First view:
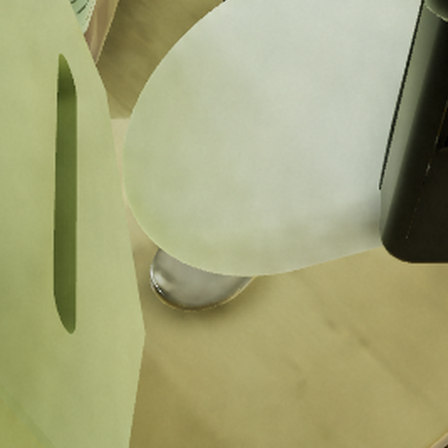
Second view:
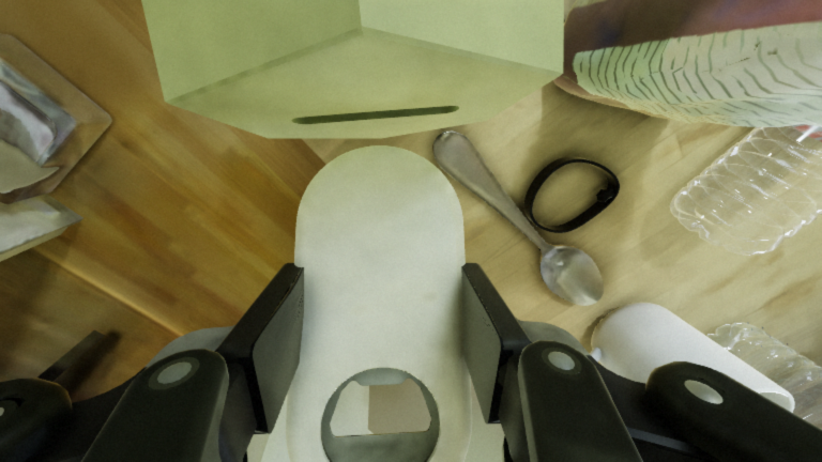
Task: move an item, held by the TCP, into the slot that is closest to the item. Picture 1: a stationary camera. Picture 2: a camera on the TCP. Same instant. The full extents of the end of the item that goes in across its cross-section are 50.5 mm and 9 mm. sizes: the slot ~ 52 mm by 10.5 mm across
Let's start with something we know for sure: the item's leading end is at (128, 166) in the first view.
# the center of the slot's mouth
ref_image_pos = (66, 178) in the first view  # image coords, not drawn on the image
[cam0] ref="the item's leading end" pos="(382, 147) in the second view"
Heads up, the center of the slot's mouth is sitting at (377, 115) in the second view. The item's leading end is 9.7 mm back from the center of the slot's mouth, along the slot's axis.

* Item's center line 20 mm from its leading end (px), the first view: (245, 120)
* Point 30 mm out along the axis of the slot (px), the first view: (261, 139)
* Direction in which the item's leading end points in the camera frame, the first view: [-0.79, 0.31, 0.53]
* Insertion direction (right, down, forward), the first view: [-0.95, 0.19, 0.23]
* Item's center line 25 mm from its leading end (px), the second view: (381, 223)
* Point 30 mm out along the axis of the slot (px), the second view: (387, 210)
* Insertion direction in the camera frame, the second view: [-0.09, -0.98, -0.18]
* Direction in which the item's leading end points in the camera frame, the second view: [-0.02, -0.98, 0.18]
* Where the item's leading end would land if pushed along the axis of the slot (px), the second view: (378, 115)
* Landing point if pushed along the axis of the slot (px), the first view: (67, 178)
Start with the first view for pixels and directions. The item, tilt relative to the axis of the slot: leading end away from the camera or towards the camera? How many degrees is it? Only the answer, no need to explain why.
19° away
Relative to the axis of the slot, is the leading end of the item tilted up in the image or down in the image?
Down
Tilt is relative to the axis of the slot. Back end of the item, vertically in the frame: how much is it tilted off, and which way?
9°, up
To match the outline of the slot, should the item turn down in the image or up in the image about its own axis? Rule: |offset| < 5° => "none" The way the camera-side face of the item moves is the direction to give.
none
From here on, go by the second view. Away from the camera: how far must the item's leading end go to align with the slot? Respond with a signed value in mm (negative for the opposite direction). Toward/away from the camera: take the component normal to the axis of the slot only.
-0.6
